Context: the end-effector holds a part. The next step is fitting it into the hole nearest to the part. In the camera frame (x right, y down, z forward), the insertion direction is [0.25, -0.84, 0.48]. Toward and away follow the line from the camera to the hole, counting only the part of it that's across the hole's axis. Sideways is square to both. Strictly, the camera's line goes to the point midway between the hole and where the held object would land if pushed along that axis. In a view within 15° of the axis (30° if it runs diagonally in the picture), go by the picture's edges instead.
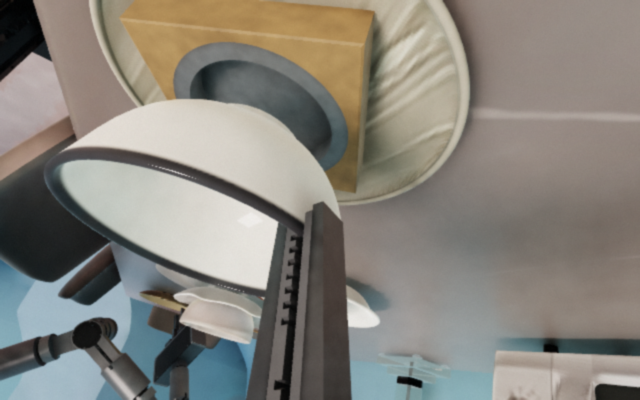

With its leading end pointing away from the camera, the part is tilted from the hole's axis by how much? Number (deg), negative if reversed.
1.1
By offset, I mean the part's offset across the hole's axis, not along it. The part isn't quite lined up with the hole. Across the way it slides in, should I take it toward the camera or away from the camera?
away
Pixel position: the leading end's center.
(253, 140)
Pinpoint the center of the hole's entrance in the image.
(261, 123)
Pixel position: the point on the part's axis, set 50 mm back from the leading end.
(211, 230)
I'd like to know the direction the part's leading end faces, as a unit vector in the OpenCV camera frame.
[0.25, -0.83, 0.50]
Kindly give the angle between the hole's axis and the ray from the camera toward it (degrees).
52.8°
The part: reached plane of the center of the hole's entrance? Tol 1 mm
No
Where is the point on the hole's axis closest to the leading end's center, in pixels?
(247, 153)
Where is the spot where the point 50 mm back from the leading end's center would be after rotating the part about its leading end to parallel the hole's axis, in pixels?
(212, 231)
